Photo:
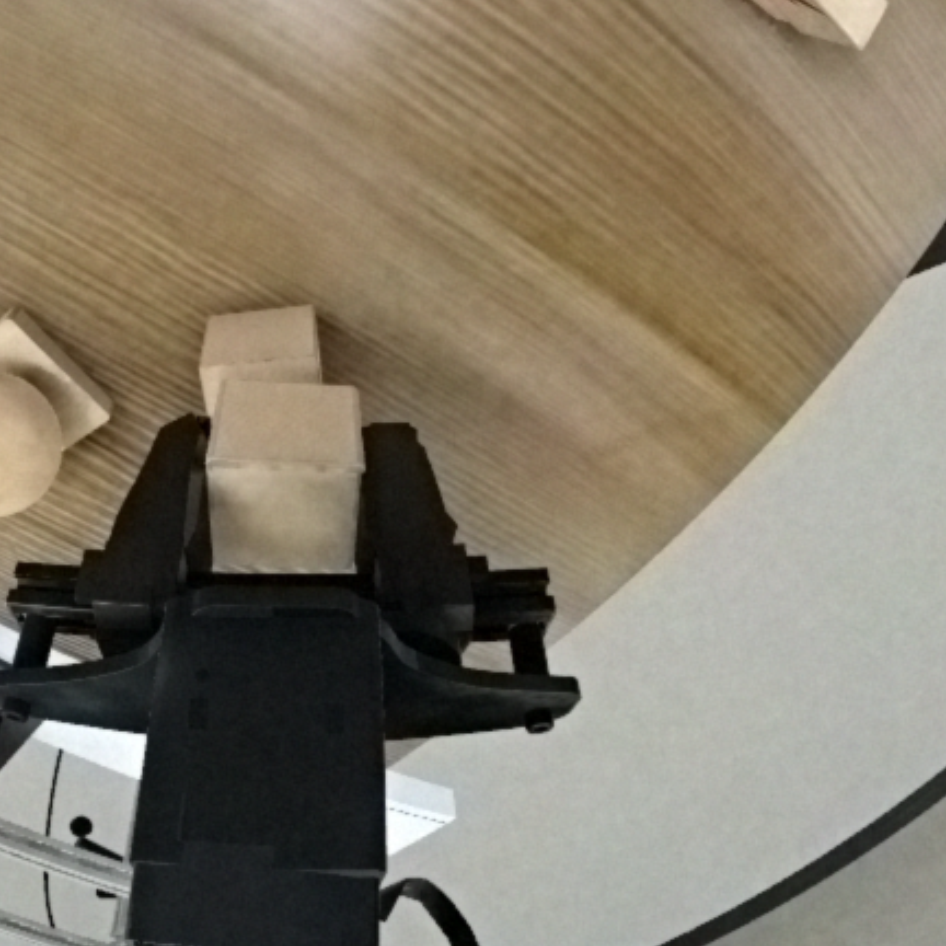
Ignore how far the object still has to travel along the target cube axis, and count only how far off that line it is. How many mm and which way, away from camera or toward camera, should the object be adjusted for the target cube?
6 mm away from the camera.
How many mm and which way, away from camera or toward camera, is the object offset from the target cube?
6 mm toward the camera.
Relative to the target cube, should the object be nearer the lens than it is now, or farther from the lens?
Farther
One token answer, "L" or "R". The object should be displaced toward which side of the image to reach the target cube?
L
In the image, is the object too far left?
No
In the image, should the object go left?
Yes
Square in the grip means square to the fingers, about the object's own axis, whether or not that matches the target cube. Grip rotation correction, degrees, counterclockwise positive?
+4°
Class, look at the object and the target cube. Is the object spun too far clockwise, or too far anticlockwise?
clockwise
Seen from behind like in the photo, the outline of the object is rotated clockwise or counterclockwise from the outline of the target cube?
clockwise
